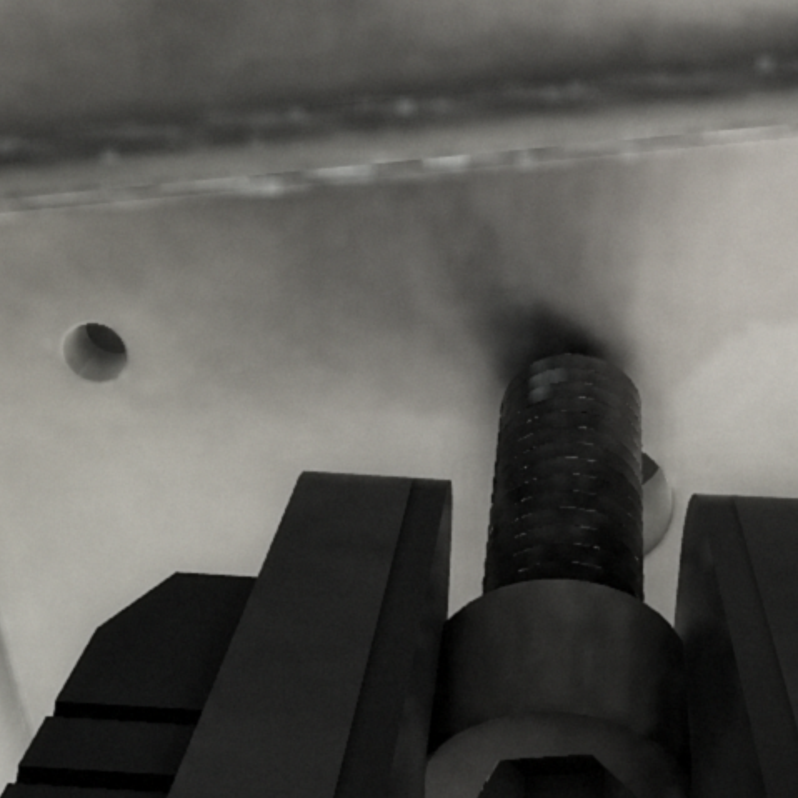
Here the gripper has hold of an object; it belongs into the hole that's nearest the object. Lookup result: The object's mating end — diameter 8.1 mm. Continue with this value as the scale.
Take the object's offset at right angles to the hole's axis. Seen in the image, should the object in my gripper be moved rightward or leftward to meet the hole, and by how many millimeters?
Rightward, 2.0 mm
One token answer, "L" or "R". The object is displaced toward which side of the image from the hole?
L
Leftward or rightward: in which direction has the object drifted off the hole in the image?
Leftward
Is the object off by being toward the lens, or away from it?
Toward the lens, 7.7 mm.
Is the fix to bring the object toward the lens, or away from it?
Away from the lens, 7.7 mm.
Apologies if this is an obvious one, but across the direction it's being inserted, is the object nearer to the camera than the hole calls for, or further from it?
nearer
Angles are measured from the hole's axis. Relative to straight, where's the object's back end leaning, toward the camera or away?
It's leaning away from the camera.
